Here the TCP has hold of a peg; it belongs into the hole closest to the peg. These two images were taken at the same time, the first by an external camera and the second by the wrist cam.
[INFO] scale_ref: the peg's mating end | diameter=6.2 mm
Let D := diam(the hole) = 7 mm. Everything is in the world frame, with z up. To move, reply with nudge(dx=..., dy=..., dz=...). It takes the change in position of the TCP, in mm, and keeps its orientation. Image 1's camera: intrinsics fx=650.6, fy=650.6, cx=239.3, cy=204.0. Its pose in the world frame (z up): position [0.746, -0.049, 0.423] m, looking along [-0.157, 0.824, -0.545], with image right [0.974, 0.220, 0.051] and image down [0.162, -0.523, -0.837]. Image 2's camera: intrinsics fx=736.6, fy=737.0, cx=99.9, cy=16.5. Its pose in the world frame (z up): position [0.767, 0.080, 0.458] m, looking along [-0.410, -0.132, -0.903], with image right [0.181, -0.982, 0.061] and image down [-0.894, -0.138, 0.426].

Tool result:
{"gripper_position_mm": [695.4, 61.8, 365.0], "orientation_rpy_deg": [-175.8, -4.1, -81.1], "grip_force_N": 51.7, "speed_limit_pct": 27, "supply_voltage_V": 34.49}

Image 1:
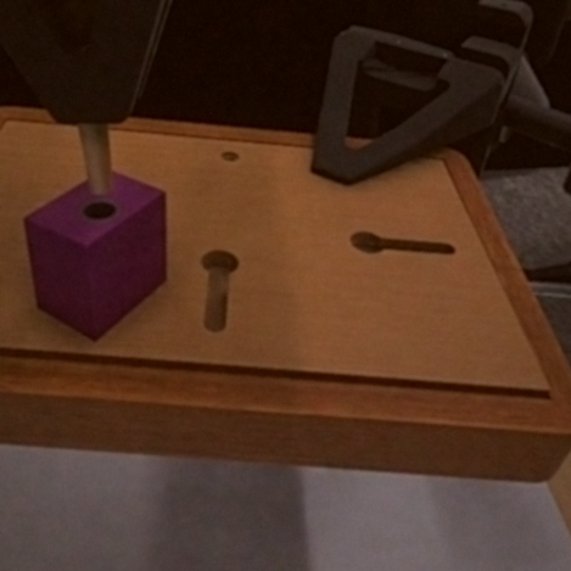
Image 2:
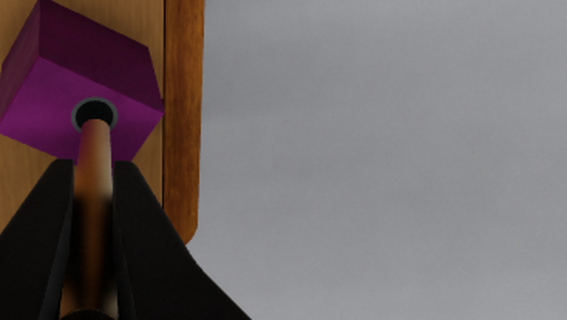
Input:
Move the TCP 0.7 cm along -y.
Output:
nudge(dx=0.0, dy=-7.0, dz=0.0)

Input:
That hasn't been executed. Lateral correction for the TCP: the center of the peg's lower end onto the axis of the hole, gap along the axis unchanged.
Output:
nudge(dx=-0.7, dy=-0.2, dz=0.0)
